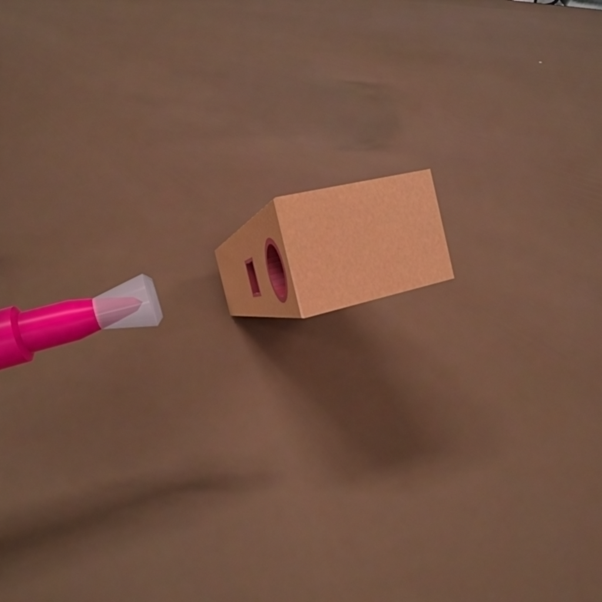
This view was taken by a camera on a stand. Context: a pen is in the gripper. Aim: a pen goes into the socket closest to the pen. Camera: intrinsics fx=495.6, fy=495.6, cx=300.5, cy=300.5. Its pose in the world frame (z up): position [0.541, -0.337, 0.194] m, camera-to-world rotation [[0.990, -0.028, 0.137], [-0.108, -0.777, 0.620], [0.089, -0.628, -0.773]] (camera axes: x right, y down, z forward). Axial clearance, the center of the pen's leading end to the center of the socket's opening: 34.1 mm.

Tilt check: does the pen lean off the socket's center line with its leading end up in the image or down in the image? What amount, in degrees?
up, 2°
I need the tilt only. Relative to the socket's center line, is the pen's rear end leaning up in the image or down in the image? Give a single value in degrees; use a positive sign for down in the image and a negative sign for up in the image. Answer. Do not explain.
2
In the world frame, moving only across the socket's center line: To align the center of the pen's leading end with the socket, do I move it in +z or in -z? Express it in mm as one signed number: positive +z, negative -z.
2.2
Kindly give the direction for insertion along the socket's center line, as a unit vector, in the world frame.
[0.96, 0.27, 0.00]
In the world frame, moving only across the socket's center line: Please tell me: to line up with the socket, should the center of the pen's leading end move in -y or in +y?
-y
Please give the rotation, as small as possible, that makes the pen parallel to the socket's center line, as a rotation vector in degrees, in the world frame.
[-1, 4, 1]
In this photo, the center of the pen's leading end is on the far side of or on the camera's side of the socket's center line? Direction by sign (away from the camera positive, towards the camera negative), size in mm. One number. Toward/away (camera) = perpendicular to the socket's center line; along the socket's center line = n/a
2.9
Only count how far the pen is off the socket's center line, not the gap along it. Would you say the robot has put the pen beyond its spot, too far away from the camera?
Yes
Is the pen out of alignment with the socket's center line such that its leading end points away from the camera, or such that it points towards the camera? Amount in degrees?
towards, 3°
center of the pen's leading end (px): [157, 298]
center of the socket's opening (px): [275, 270]
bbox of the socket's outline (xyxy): [266, 243, 285, 296]
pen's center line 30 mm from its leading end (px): [43, 328]
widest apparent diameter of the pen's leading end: 50 px
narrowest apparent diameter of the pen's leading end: 2 px
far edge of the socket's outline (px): [269, 272]
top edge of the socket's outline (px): [269, 243]
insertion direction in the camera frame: [0.92, -0.24, 0.30]
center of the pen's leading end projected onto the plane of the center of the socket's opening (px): [273, 271]
